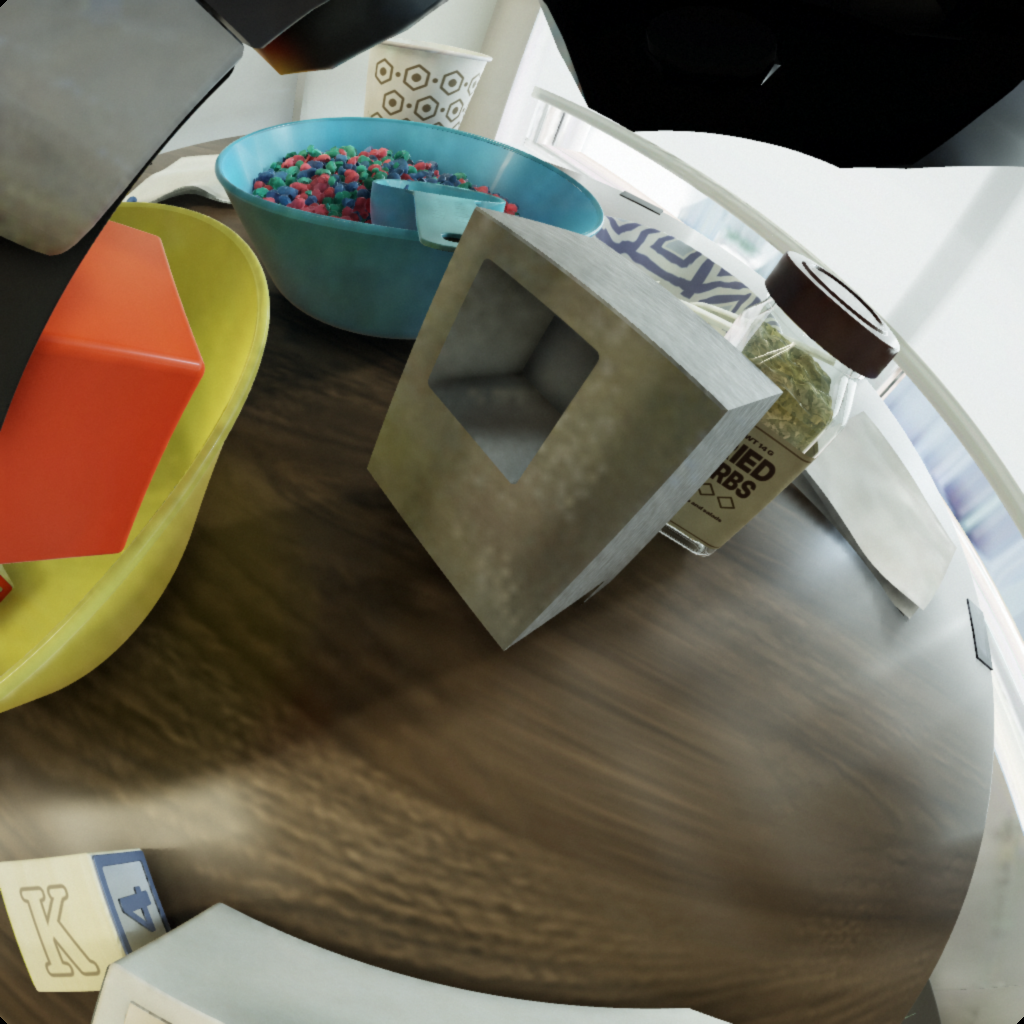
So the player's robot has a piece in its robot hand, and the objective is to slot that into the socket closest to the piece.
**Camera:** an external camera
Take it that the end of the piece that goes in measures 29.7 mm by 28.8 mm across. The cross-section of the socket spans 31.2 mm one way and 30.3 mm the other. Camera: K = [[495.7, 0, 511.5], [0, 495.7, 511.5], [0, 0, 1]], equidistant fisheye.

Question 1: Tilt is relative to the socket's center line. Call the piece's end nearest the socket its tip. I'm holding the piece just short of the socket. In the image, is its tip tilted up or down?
Down

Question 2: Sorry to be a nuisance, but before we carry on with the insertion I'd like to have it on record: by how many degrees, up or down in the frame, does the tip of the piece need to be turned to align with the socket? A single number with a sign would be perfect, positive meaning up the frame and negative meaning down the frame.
+16.3°

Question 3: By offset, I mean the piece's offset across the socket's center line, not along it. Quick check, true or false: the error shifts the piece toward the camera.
False

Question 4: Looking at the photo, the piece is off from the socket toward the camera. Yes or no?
No

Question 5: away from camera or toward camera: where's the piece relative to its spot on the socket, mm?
away from camera, 5.7 mm

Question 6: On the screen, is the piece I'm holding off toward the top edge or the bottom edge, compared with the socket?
top

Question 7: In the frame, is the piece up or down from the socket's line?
It's up from the line in the frame.

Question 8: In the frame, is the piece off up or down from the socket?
up

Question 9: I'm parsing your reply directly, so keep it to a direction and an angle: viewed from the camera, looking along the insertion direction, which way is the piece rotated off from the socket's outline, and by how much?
clockwise 3.7°

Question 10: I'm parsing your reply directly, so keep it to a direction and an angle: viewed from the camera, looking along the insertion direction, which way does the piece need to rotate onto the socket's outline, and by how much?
counterclockwise 3.7°

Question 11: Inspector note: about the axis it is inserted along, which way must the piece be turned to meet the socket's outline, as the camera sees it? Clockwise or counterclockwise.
counterclockwise

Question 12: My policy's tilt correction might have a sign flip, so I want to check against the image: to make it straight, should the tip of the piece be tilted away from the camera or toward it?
The tip should be tilted toward the camera.
